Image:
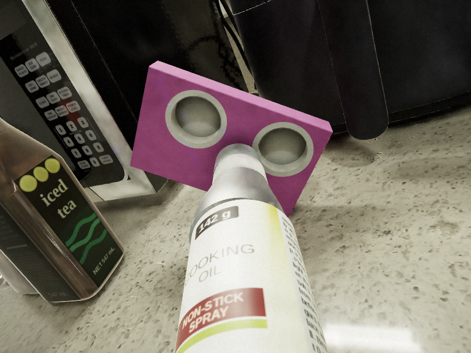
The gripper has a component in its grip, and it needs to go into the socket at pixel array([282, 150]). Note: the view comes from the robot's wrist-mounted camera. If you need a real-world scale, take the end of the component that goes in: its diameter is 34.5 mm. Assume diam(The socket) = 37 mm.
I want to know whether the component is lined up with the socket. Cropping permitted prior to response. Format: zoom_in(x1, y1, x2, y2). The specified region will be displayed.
zoom_in(120, 100, 340, 320)
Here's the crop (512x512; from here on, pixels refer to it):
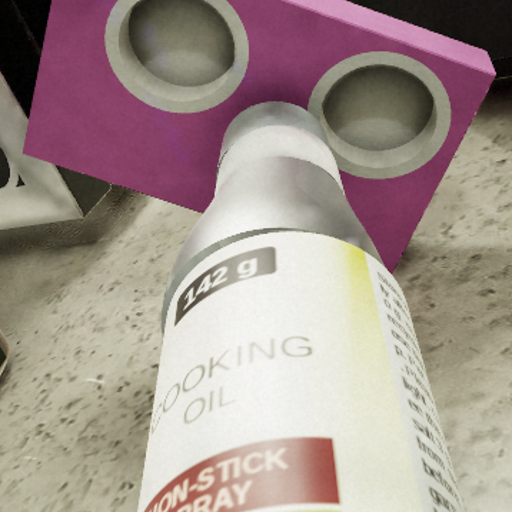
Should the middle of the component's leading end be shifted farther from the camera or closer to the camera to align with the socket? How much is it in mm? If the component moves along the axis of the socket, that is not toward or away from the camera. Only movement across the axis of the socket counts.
Closer, 8.3 mm
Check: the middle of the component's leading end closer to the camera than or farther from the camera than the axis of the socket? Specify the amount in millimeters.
Farther, 8.3 mm
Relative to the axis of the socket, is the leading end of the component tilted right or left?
Left
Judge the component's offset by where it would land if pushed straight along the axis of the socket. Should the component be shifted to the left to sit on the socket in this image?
No
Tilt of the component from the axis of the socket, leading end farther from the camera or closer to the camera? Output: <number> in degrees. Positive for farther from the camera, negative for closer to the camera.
1
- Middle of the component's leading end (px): (275, 147)
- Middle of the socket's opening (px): (378, 117)
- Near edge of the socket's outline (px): (384, 63)
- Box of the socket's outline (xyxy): [320, 64, 436, 167]
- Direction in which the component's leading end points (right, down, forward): [-0.02, -0.48, 0.88]
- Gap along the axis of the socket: 9.4 mm
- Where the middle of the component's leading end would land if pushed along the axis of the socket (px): (277, 134)
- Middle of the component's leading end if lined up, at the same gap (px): (379, 130)
